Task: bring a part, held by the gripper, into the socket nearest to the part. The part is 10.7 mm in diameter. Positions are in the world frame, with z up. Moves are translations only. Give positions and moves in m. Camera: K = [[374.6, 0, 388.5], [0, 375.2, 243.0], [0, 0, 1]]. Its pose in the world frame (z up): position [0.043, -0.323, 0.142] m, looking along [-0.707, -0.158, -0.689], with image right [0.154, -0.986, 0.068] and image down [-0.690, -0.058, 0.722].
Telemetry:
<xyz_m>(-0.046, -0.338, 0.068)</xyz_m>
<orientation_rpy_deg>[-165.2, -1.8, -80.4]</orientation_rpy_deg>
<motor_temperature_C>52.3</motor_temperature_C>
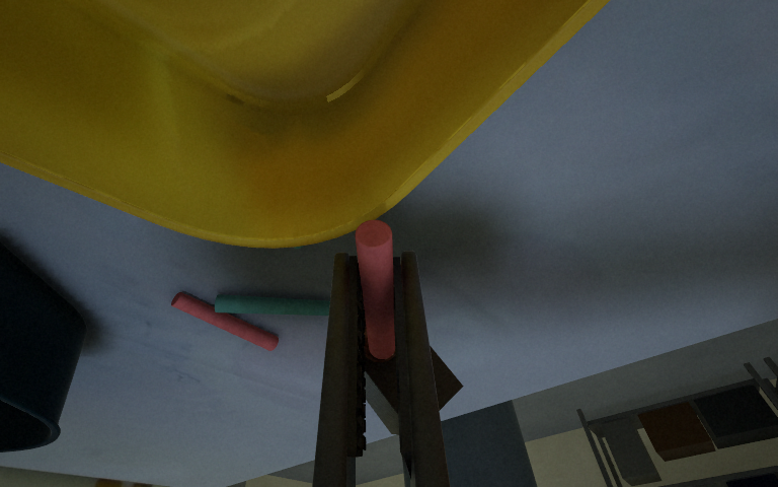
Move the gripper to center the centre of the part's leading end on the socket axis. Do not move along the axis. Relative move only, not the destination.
(0.001, 0.001, -0.003)
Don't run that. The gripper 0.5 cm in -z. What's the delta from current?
(0.000, 0.000, -0.005)
